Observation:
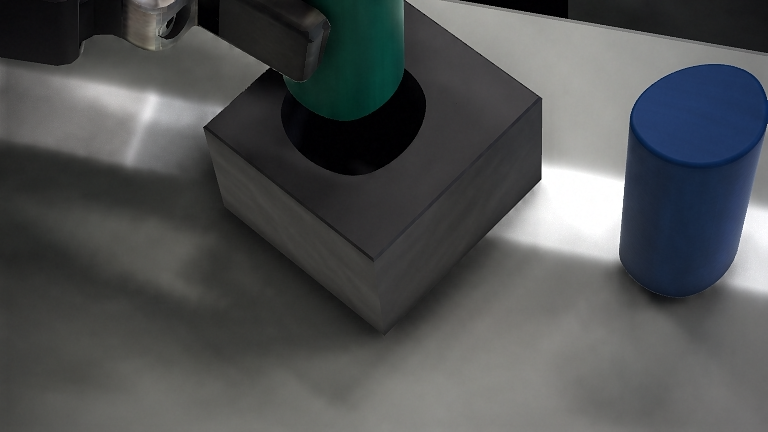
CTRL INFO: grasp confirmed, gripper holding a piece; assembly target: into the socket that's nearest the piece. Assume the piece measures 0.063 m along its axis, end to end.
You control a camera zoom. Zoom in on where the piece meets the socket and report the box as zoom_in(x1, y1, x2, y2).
zoom_in(240, 0, 510, 270)
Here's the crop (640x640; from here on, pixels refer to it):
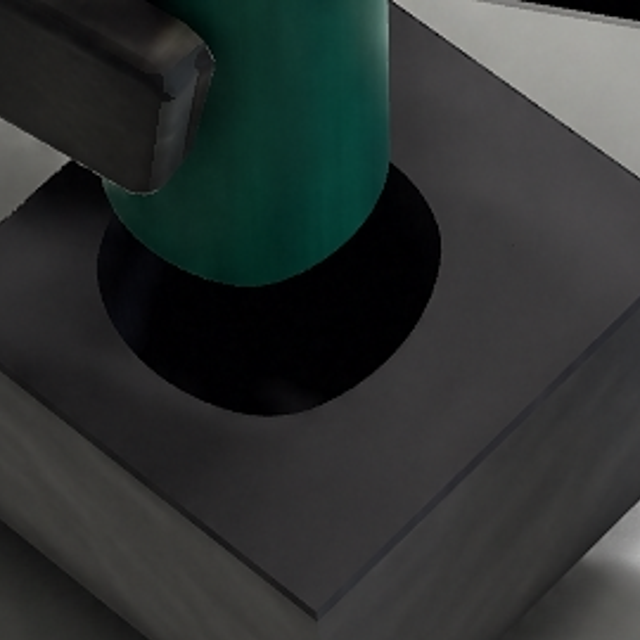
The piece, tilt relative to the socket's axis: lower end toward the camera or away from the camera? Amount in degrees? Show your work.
If it were straight, the piece would be seen about 34° from end-on
It's seen about 38° from end-on
Its rear end leans 38 - 34 = 4° away from the camera, so its lower end points toward the camera
So: Toward, 4°
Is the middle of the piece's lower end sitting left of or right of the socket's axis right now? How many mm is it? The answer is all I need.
Left, 1.0 mm
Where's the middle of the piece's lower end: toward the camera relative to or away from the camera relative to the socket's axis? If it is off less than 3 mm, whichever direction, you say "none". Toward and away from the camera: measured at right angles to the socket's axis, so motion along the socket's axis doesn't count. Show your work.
Lower end at (245, 172), socket at (269, 267)
Gap along the axis ≈ 6.0 mm
Pushed straight in, it lands at (250, 206)
Its miss has a component of 62.2 px away from the camera
Scale that way ≈ 8.6 px/mm
Offset = 62.2 / 8.6 = 7.2 mm
So: Away
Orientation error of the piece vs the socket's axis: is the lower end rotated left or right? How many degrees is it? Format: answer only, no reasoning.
Left, 3°
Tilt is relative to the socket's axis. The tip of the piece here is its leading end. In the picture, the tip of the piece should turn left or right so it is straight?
right
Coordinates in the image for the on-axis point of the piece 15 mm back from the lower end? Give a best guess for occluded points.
(240, 74)
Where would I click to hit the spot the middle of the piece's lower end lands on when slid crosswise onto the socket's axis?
(264, 232)
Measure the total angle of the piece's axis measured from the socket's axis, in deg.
5°
